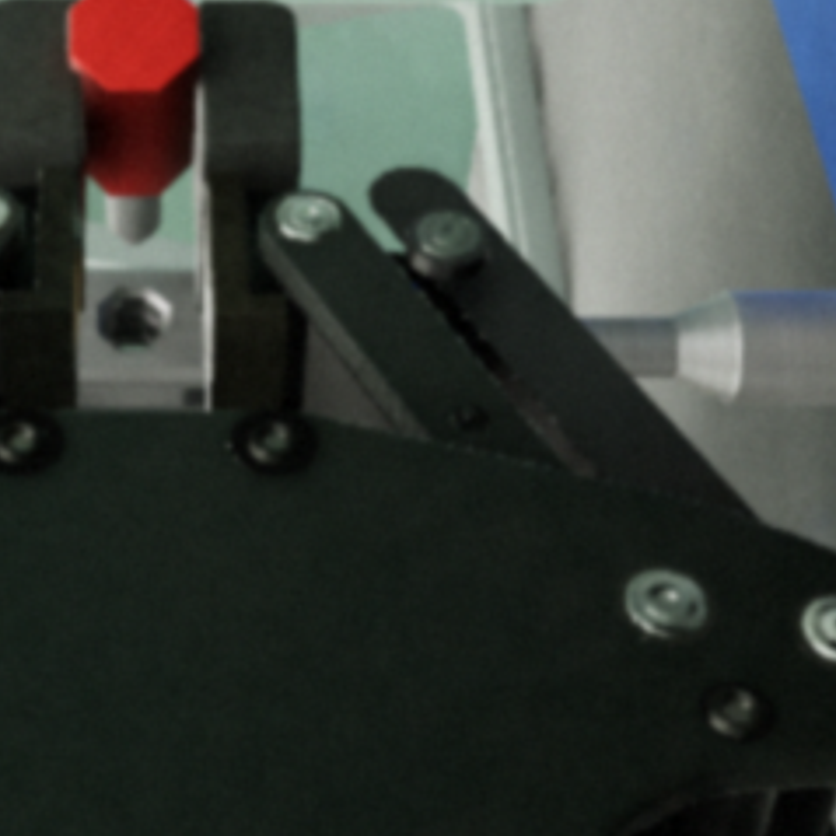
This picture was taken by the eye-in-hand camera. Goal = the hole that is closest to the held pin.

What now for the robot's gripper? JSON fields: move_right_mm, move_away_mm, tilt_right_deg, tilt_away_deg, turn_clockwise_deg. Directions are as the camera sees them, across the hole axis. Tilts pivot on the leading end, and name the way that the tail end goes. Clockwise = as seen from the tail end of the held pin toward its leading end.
{"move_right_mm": 0.1, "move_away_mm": -4.9, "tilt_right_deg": 0, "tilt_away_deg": 6, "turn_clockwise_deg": 0}

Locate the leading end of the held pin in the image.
(134, 233)

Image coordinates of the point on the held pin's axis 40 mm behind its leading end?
(134, 51)

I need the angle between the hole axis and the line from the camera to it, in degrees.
25 degrees

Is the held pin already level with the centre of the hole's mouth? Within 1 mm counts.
no

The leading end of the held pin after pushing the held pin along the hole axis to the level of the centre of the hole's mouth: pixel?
(133, 273)

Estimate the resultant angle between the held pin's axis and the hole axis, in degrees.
6 degrees
